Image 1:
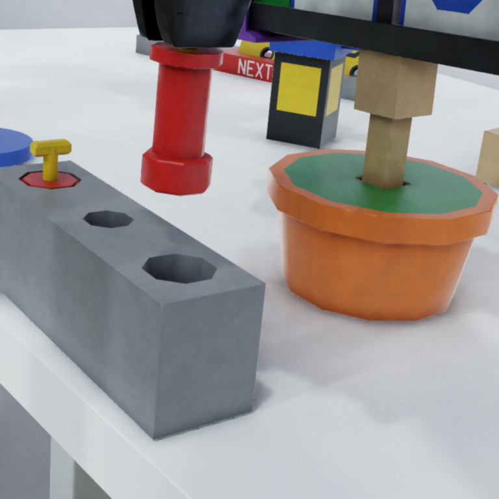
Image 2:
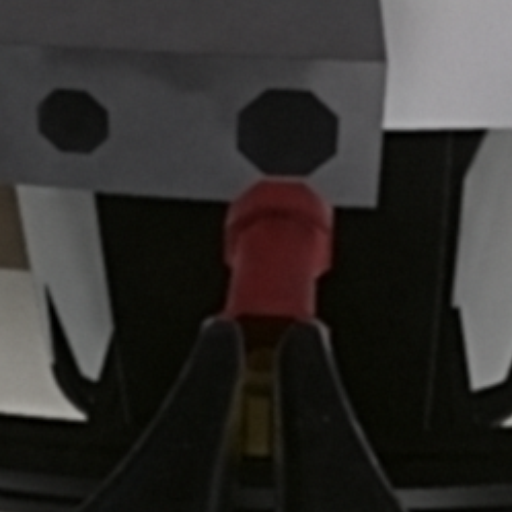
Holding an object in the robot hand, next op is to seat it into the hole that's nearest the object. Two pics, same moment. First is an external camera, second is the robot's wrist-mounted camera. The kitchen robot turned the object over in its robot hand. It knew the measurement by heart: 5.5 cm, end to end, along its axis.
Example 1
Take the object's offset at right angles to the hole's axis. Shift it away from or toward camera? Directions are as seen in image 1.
Away
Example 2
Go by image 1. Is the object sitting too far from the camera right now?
No
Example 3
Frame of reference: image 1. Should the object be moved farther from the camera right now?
Yes
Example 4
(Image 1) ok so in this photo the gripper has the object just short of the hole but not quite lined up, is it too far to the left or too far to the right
too far to the left
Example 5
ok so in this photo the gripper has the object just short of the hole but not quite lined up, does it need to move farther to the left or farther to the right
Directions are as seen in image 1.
farther to the right
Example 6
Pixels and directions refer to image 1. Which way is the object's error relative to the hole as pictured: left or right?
Left
